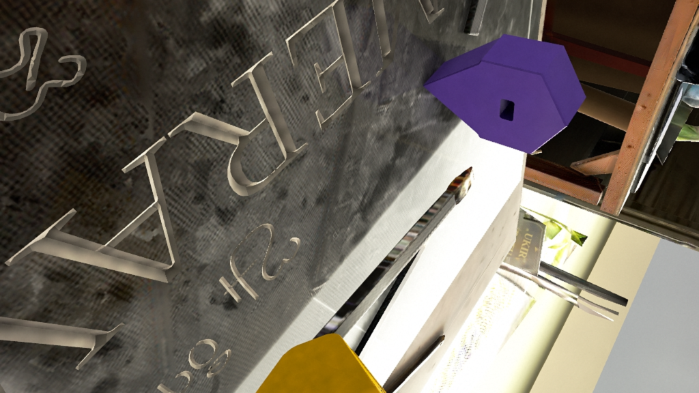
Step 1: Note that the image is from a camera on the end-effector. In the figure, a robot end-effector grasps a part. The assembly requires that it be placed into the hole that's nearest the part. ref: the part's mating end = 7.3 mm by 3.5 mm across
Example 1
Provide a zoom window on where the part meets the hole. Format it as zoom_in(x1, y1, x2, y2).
zoom_in(390, 60, 570, 240)
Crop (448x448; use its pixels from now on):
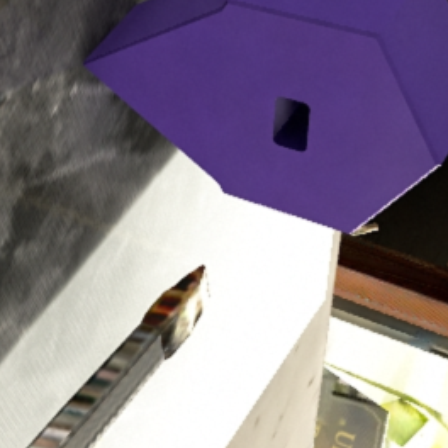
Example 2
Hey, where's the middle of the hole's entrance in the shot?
(291, 124)
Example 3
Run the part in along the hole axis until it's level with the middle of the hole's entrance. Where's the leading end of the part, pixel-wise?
(321, 124)
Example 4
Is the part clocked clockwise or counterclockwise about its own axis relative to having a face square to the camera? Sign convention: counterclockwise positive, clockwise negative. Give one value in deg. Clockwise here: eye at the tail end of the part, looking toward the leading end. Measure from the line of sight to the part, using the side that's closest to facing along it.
29
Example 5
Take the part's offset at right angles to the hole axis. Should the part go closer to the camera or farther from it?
Farther
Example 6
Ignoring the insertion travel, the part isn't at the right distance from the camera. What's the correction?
Move it farther from the camera.
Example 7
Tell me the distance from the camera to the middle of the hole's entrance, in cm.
17.2 cm
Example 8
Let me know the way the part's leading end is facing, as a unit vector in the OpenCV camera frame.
[0.66, -0.69, 0.29]
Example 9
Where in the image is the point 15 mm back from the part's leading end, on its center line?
(134, 363)
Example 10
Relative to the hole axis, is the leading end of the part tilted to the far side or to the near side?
Near side
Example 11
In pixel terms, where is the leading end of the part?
(205, 281)
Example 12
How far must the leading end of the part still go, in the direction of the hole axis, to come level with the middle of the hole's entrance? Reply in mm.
33 mm
